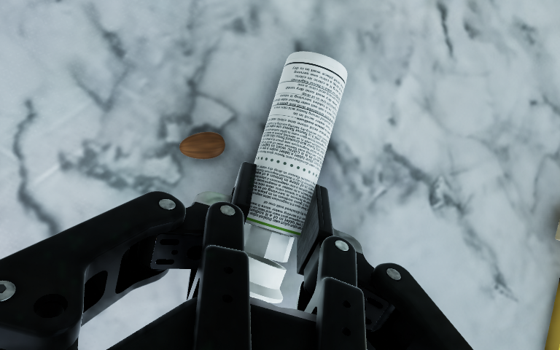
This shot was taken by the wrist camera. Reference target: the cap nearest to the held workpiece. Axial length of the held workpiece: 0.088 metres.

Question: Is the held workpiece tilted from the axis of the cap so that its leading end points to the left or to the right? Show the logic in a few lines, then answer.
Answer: Leading end at (261, 254)
50 mm back along its center line: (294, 144)
If it were straight, that would be at (305, 149)
The difference has a component of 12.1 px to the left
At about 2.25 px/mm, that's 12.1 / 2.25 = 5.4 mm
Its back end leans asin(5.4 / 50) = 6° that way, so its leading end points to the right
So: right

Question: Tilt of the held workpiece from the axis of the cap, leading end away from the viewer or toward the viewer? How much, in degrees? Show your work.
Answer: Leading end at (261, 254)
50 mm back along its center line: (294, 144)
If it were straight, that would be at (305, 149)
The difference has a component of 0.3 px toward the viewer
At about 0.46 px/mm, that's 0.3 / 0.46 = 0.7 mm
Its back end leans asin(0.7 / 50) = 1° that way, so its leading end points away from the viewer
So: away, 1°
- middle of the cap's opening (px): (255, 256)
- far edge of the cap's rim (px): (256, 253)
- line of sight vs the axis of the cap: 85°
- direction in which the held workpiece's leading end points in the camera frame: [-0.29, 0.95, -0.11]
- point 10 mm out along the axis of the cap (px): (264, 234)
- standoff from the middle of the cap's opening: 1.6 mm
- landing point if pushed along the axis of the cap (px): (259, 257)
